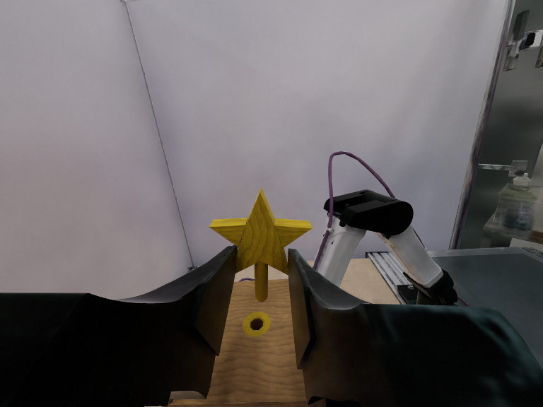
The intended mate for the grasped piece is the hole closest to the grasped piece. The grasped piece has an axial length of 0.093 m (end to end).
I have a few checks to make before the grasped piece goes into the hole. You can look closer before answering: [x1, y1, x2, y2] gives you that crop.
[220, 250, 320, 350]
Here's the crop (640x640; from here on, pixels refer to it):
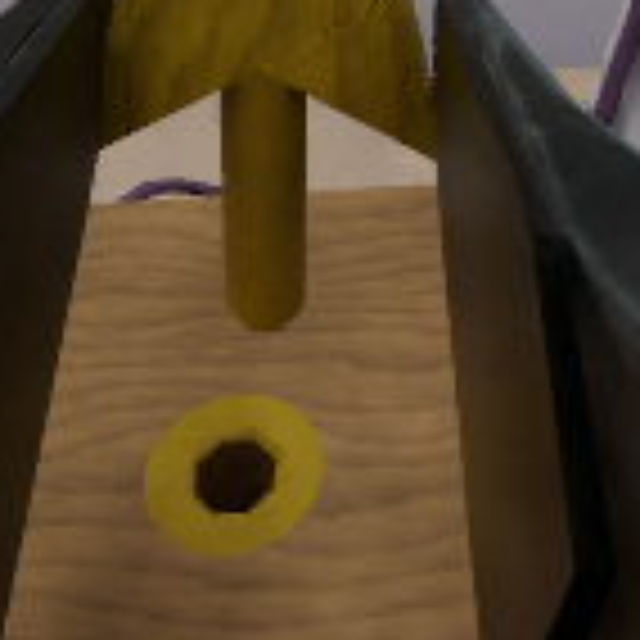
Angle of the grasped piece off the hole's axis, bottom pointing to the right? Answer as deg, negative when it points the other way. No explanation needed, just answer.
-5
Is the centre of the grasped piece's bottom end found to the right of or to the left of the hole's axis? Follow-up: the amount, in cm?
right, 0.72 cm
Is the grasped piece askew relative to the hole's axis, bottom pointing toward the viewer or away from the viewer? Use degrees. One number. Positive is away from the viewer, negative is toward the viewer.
5
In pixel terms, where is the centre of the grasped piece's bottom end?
(266, 307)
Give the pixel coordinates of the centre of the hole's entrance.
(233, 470)
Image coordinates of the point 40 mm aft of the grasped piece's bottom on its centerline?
(263, 46)
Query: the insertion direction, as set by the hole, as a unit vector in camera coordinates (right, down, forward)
[0.10, 0.94, 0.32]
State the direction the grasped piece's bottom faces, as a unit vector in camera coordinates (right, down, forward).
[-0.01, 0.93, 0.38]
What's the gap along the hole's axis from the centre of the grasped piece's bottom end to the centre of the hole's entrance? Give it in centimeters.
2.60 cm
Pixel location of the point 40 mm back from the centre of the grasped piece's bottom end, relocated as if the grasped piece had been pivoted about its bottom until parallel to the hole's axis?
(228, 34)
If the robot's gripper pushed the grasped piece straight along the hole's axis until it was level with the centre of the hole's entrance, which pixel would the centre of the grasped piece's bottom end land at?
(287, 464)
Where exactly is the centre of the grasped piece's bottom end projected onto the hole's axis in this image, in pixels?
(209, 314)
